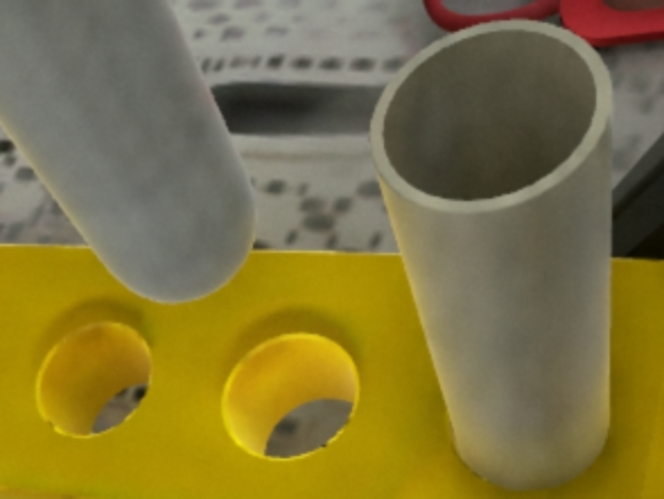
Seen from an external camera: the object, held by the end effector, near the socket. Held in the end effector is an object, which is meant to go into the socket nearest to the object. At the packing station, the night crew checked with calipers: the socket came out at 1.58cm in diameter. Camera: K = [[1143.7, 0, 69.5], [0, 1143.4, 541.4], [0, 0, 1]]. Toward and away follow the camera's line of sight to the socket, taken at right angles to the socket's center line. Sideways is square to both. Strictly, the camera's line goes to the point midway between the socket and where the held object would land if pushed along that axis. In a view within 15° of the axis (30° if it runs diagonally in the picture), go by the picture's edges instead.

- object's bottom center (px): (194, 252)
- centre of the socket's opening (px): (288, 395)
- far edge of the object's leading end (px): (168, 209)
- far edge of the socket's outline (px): (260, 347)
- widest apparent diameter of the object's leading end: 135 px
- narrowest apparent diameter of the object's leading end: 102 px
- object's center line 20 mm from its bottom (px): (116, 121)
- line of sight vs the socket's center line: 30°
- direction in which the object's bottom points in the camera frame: [0.42, 0.35, 0.84]
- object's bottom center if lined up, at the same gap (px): (210, 262)
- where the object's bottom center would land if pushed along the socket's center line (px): (274, 386)
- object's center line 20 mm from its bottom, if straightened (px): (118, 126)
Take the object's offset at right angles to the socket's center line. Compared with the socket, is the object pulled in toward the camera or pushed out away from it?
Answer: Pushed out
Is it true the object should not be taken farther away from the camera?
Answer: Yes
